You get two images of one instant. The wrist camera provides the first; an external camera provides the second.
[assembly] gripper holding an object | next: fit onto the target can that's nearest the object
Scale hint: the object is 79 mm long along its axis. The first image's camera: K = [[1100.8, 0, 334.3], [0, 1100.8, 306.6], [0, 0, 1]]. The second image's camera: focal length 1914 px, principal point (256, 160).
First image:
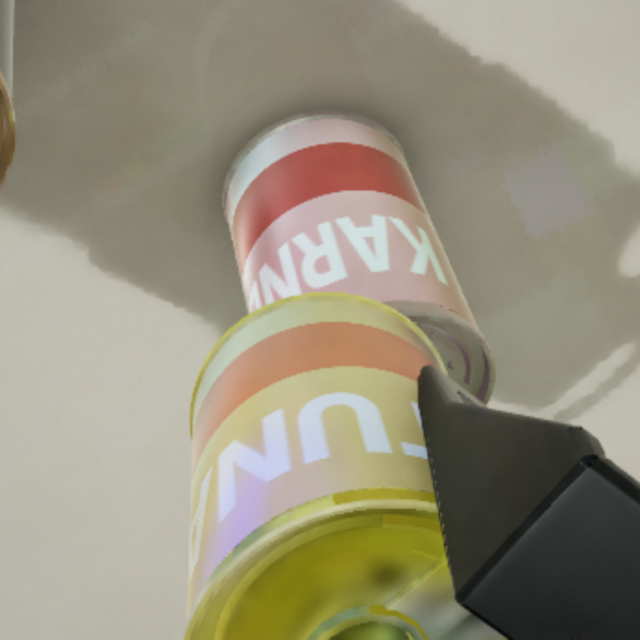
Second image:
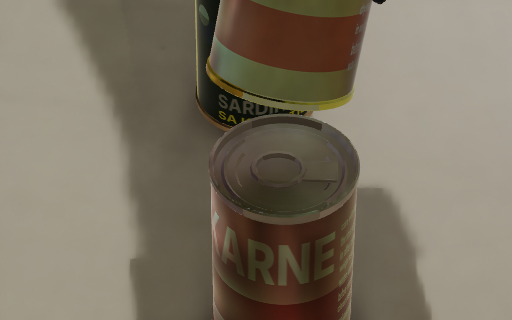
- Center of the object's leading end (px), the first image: (321, 413)
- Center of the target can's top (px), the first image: (383, 399)
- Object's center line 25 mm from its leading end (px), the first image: (334, 475)
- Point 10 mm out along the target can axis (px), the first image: (394, 431)
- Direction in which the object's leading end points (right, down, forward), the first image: [-0.10, -0.37, 0.92]
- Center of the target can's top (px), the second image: (284, 163)
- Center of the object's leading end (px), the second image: (279, 80)
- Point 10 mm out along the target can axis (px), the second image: (284, 142)
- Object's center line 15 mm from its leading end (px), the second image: (287, 41)
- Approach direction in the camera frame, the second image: [0.00, 0.73, 0.68]
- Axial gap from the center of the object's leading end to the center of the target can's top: 17 mm
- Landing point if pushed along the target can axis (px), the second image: (279, 116)
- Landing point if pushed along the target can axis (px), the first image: (306, 355)
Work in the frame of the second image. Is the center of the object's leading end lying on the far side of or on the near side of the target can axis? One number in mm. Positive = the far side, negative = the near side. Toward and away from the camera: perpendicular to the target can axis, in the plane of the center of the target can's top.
25
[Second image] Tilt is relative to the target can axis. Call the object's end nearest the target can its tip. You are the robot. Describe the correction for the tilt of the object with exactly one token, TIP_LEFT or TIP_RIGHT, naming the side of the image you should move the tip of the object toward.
TIP_RIGHT
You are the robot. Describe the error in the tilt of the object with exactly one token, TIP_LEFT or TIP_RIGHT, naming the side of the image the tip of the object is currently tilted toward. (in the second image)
TIP_LEFT
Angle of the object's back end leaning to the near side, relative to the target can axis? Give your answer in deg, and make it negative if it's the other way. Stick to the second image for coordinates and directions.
-19
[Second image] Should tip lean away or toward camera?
away
